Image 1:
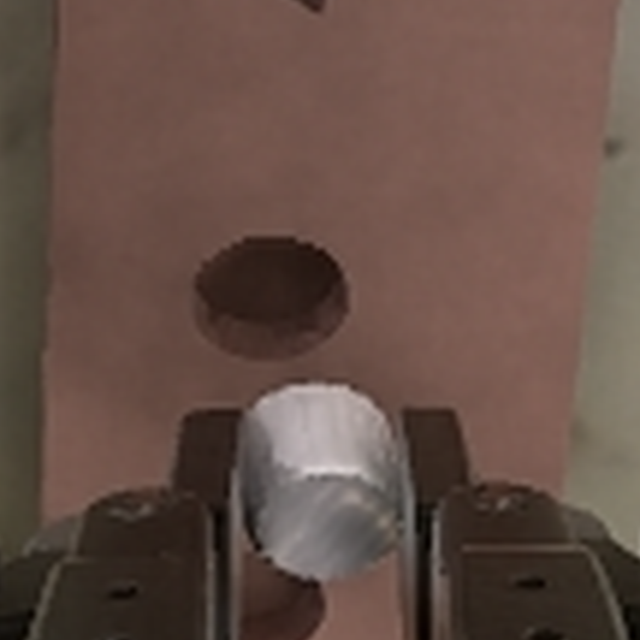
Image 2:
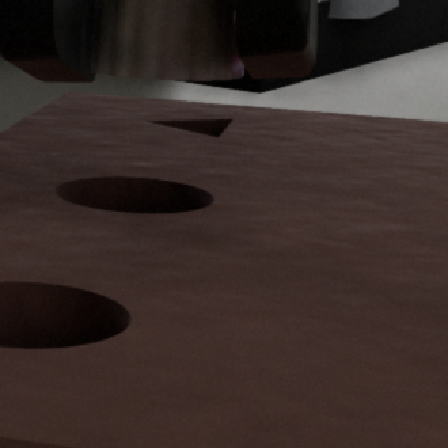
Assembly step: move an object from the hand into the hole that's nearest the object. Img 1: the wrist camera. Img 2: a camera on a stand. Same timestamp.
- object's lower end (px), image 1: (312, 444)
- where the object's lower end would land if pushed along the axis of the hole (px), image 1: (301, 368)
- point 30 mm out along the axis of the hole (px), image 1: (285, 434)
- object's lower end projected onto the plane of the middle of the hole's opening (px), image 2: (154, 217)
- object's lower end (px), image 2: (160, 71)
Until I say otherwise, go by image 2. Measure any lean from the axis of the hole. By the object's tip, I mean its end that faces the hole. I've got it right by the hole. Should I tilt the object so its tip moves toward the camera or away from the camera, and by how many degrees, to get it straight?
Tip away from the camera, 2°
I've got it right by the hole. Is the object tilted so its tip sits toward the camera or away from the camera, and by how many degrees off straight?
Tip toward the camera, 2°
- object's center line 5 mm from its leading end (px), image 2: (162, 25)
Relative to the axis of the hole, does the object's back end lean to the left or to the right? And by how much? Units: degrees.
0 degrees
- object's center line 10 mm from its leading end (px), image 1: (320, 493)
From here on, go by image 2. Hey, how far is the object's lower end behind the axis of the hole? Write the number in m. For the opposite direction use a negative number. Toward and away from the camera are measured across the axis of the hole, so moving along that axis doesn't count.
-0.010
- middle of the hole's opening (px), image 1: (269, 299)
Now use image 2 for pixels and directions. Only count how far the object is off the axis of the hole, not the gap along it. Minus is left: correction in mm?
-3 mm
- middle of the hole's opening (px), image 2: (134, 194)
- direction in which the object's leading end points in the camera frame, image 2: [-0.04, 0.93, 0.37]
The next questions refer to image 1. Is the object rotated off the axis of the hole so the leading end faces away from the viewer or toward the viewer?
away
